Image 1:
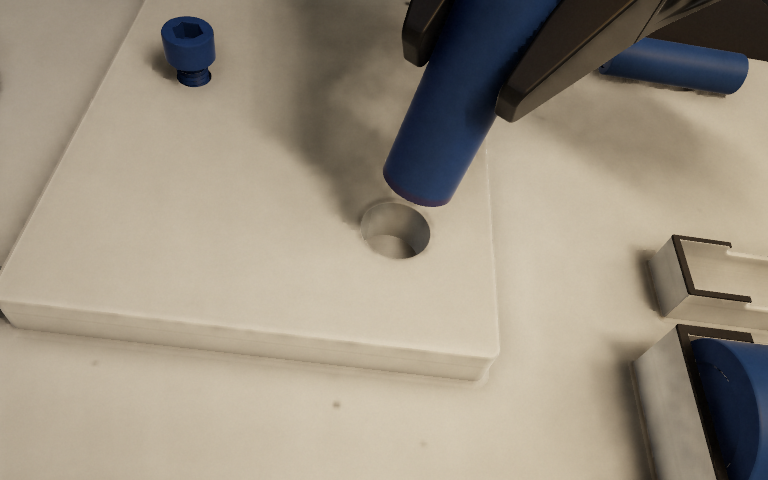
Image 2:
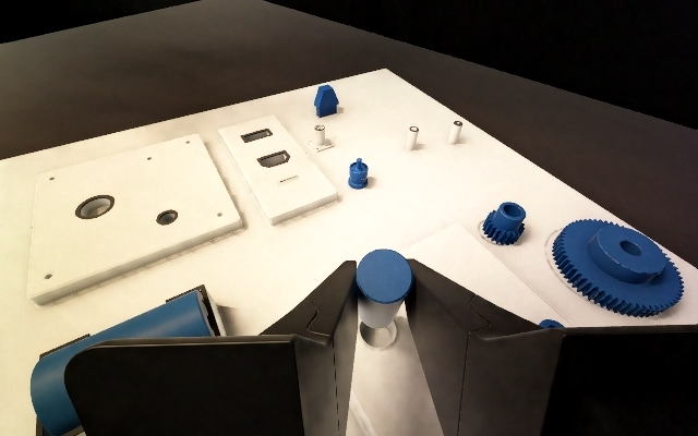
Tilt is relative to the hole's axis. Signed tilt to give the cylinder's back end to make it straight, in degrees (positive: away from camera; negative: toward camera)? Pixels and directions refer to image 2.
+15°
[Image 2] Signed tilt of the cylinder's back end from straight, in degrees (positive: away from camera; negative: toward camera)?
-15°
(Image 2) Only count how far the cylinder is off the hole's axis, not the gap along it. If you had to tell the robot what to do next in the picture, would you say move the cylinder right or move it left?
I'd say move it right.
